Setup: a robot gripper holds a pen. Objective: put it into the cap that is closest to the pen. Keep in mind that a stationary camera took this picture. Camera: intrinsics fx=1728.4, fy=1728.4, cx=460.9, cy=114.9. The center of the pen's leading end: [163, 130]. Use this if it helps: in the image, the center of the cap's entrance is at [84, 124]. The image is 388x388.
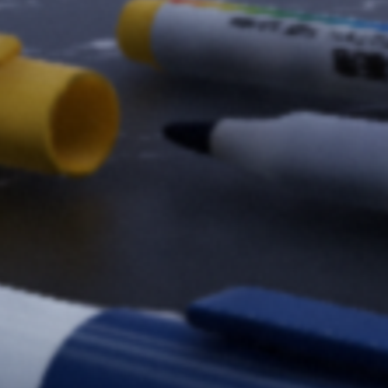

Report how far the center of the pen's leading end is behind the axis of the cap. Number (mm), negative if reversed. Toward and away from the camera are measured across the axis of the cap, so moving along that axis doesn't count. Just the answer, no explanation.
10

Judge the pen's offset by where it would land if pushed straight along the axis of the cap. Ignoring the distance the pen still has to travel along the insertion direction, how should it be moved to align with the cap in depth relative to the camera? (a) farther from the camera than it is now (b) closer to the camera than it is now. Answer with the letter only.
b

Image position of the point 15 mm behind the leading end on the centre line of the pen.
[282, 150]

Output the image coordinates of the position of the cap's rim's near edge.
[51, 118]

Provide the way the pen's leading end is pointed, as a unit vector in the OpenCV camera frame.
[-0.87, -0.12, 0.48]

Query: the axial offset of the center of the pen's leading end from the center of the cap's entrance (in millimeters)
2

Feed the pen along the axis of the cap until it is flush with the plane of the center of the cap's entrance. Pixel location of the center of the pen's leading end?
[149, 128]
